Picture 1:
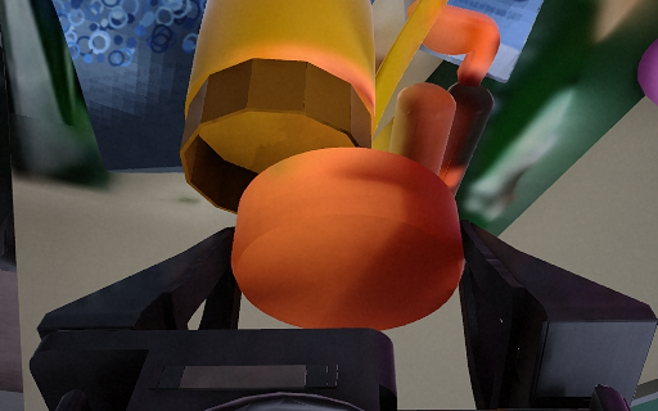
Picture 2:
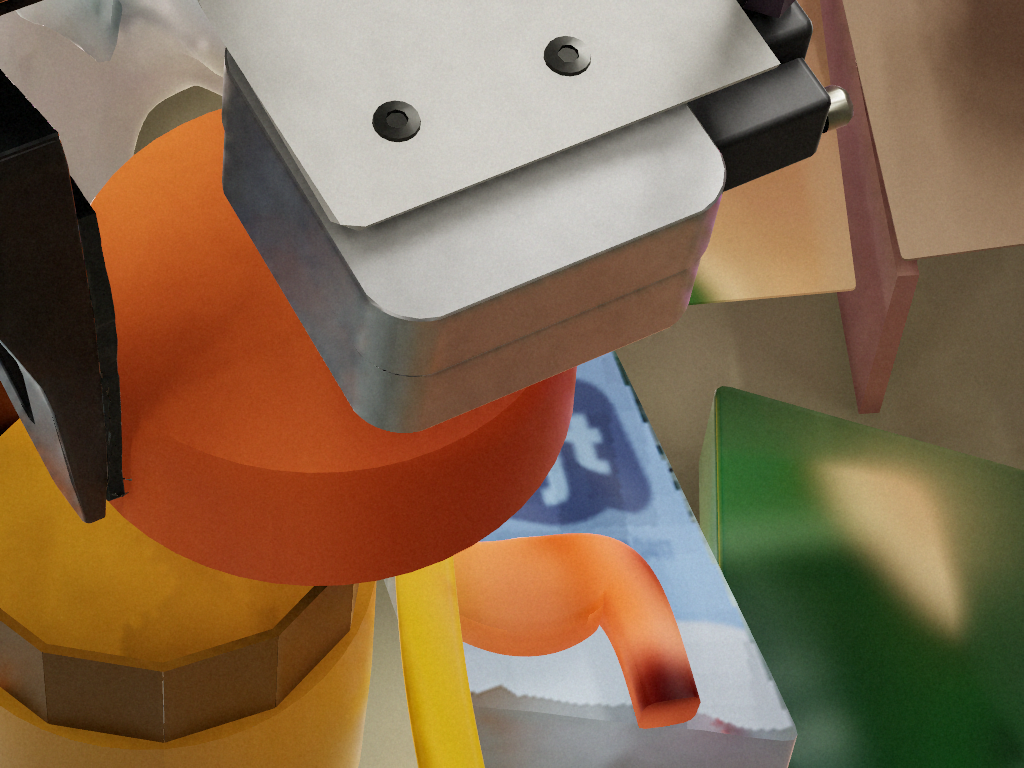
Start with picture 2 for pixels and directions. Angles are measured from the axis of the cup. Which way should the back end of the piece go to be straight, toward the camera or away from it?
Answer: Toward the camera, by 5°.

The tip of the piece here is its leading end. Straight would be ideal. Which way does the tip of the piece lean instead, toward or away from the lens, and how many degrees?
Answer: Toward the lens, 5°

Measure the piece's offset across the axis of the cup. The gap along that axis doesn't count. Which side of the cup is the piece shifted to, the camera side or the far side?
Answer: The far side, 5.3 mm.

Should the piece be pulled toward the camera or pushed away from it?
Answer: pulled

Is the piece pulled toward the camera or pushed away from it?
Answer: pushed

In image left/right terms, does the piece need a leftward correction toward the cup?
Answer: Yes

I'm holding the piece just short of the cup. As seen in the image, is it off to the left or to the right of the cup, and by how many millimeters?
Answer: To the right, 23.7 mm

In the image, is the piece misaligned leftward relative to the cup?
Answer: No

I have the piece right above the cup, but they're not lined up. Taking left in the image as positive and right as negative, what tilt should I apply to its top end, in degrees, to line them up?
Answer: -2°

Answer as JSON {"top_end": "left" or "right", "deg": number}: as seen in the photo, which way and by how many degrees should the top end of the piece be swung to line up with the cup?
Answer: {"top_end": "right", "deg": 2}
